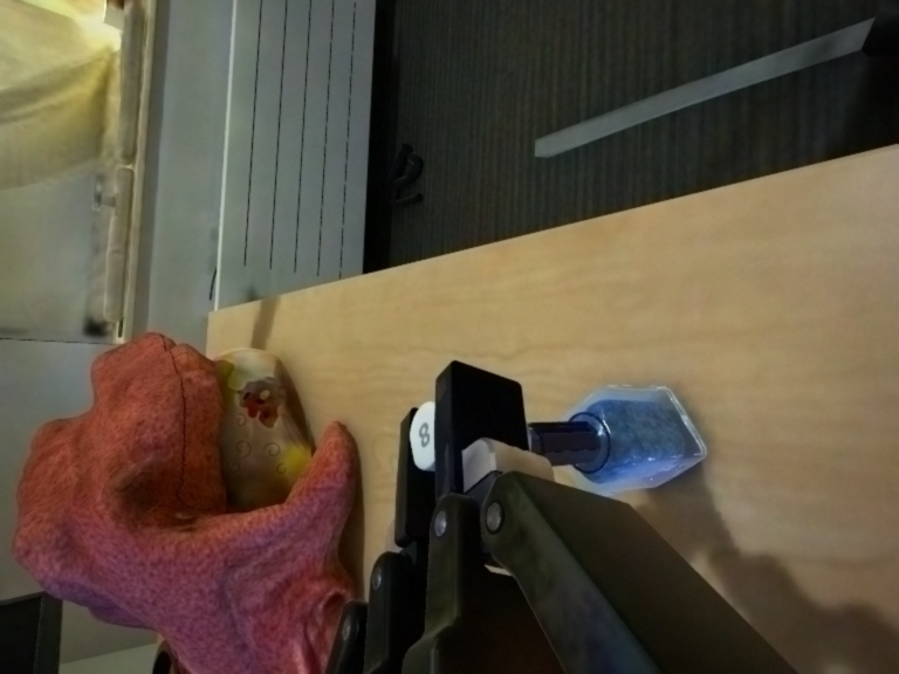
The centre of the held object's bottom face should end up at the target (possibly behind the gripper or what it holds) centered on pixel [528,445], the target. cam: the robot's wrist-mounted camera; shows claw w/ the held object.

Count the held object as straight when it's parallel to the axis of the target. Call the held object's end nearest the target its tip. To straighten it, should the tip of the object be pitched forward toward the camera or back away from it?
The tip should be pitched back away from the camera.

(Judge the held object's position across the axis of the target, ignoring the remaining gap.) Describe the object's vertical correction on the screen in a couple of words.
Move it down

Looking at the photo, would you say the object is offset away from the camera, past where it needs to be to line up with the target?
No

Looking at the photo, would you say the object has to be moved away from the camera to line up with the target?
Yes

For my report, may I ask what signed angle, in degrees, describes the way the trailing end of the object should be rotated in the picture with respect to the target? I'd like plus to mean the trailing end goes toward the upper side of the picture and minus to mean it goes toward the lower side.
-7°

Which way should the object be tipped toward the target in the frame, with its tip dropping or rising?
rising

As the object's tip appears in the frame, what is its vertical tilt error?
Tip tilted down
